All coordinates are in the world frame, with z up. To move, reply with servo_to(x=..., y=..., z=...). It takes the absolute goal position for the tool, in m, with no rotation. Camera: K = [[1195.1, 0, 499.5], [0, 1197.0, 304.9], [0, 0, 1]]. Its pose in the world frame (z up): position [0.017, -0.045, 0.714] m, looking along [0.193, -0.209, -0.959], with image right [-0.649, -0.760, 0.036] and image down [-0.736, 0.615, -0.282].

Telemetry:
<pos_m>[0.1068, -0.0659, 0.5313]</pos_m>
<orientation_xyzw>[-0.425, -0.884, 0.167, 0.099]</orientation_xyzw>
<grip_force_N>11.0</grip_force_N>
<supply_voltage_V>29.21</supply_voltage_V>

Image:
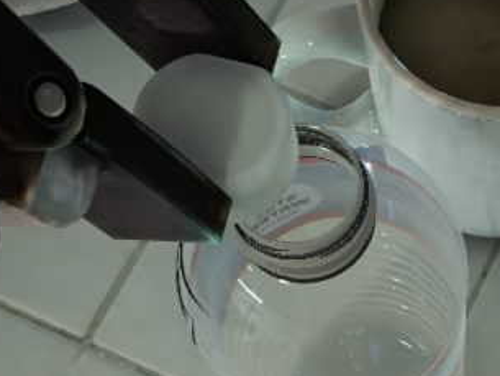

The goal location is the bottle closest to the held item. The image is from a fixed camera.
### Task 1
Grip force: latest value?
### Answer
11.0 N
